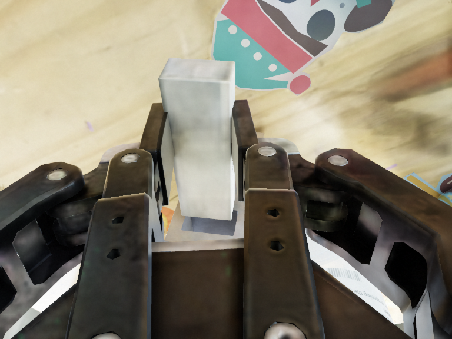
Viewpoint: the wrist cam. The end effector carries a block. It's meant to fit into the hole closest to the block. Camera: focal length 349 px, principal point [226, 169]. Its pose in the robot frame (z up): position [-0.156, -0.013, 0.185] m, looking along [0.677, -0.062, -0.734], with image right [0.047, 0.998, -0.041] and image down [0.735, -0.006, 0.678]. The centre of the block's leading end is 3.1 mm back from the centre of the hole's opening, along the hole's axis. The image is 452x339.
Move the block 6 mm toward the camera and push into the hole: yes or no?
No. Tilt the block's rear end 2° away from the camera, pivoting on its leading end. Then make that move, and slide it straight in.
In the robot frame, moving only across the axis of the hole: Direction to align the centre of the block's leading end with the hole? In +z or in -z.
+z
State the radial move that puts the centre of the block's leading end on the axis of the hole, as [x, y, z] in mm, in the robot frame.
[0.0, 1.1, 6.0]
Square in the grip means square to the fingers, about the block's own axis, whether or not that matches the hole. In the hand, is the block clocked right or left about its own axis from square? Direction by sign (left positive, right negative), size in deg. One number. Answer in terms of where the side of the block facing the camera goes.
11
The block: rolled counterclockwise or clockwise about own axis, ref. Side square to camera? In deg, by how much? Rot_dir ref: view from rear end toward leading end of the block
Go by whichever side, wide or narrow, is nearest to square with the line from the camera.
Clockwise, 13°
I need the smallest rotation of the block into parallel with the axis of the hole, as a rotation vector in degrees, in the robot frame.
[0, -2, 1]
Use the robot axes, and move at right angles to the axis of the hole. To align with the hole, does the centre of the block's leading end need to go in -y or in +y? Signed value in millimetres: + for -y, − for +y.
-1
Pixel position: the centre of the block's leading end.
[208, 206]
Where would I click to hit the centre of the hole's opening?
[210, 220]
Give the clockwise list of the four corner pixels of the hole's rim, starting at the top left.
[188, 205], [238, 210], [233, 236], [180, 230]
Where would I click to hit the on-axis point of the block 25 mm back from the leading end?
[205, 171]
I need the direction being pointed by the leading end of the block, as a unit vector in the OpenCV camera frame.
[0.01, 0.71, 0.71]
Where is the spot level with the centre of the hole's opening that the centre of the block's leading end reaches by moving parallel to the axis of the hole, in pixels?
[209, 210]
